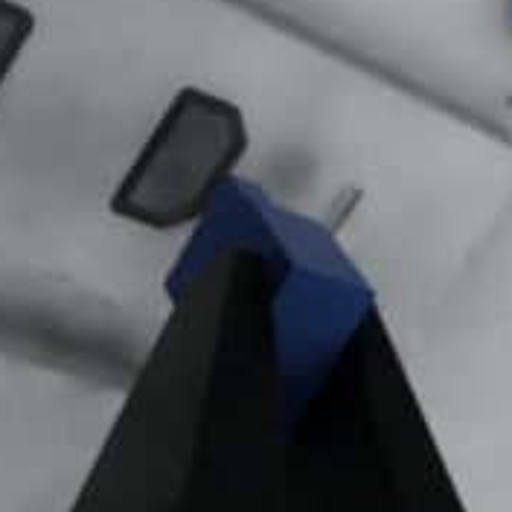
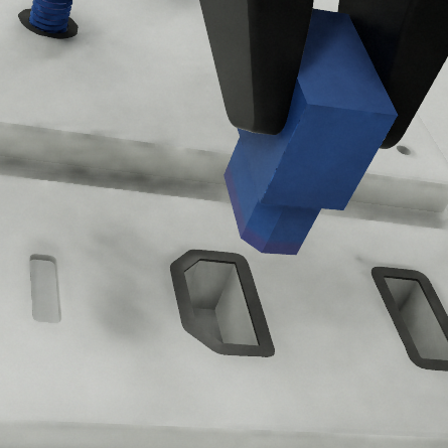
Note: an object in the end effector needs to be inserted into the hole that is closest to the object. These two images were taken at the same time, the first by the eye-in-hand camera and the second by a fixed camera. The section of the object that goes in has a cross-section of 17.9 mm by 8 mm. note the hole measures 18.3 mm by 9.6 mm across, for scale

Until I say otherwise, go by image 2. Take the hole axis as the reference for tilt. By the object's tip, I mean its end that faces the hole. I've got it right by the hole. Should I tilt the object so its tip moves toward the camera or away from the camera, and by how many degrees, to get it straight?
Tip toward the camera, 5°
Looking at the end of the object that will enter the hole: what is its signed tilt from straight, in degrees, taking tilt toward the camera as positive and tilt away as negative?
-5°
